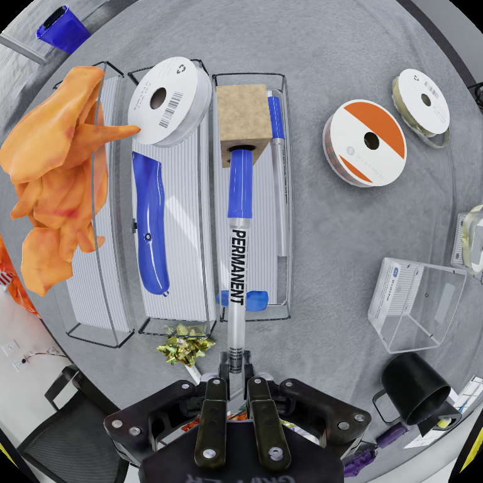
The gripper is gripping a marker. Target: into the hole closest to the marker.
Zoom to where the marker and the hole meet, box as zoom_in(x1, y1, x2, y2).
zoom_in(200, 130, 310, 240)
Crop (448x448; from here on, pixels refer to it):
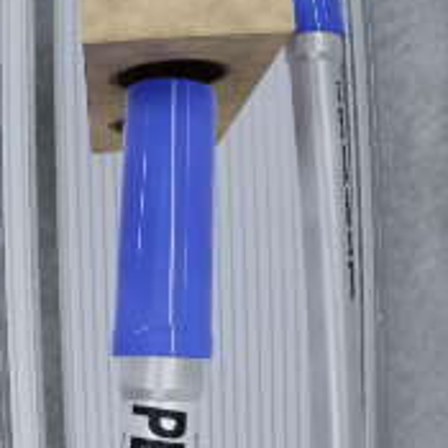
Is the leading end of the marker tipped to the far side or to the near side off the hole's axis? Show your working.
If it were straight, the marker would be seen about 76° from end-on
It's seen about 70° from end-on
Its rear end leans 76 - 70 = 6° to the near side, so its leading end points to the far side
=> Far side
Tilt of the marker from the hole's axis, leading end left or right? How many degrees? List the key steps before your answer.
Leading end at [170, 92]
50 mm back along its center line: [161, 376]
If it were straight, that would be at [196, 374]
The difference has a component of 34.1 px left
At about 5.86 px/mm, that's 34.1 / 5.86 = 5.8 mm
Its rear end leans asin(5.8 / 50) = 7° that way, so its leading end points right
=> 7° right
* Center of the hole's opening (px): [170, 76]
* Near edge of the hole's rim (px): [169, 61]
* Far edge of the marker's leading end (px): [171, 106]
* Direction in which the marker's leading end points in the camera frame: [0.03, -1.00, -0.05]
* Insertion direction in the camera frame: [-0.09, -0.98, -0.16]
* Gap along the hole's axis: 3.0 mm
